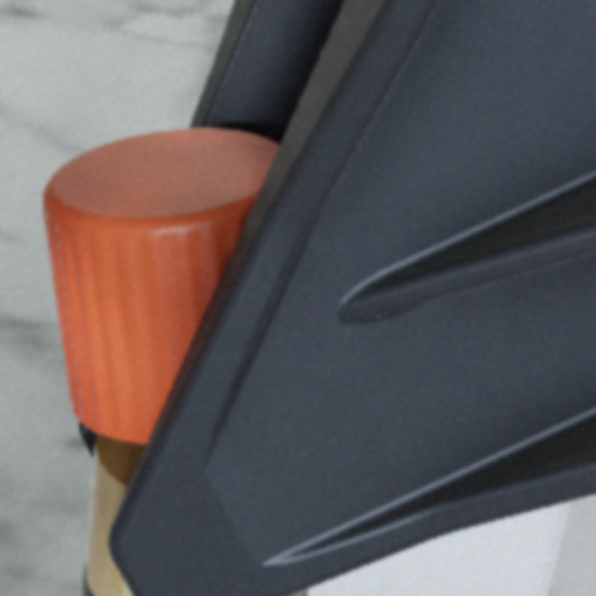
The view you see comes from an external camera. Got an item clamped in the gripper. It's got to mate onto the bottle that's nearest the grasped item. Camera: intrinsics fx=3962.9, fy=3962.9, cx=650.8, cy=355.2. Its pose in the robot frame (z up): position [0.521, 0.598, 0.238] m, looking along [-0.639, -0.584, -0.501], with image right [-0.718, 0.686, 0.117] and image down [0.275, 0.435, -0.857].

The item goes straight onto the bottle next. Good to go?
No. Tilt the item's back end 11 deg to the right and 6 deg nearer to the camera, pivoting on its lower end. Move the item 1.0 mm to the right and 2.1 mm nearer to the camera. Then guide it straight on.
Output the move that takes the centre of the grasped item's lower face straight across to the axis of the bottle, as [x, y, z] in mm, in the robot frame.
[0.6, 2.2, 0.0]
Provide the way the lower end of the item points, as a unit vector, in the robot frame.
[-0.08, 0.20, -0.98]
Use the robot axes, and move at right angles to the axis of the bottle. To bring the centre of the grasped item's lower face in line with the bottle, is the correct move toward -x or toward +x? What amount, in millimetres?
+x, 0.6 mm
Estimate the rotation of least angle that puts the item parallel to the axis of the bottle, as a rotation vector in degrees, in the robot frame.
[-12, -5, 0]
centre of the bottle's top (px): [205, 447]
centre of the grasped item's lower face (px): [199, 389]
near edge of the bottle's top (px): [201, 507]
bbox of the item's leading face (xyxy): [72, 335, 326, 445]
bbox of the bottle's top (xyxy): [95, 390, 314, 508]
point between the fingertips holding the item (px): [118, 530]
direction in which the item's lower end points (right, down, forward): [0.08, 0.90, 0.42]
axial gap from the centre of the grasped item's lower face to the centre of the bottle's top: 5.0 mm
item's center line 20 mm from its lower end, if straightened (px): [212, 200]
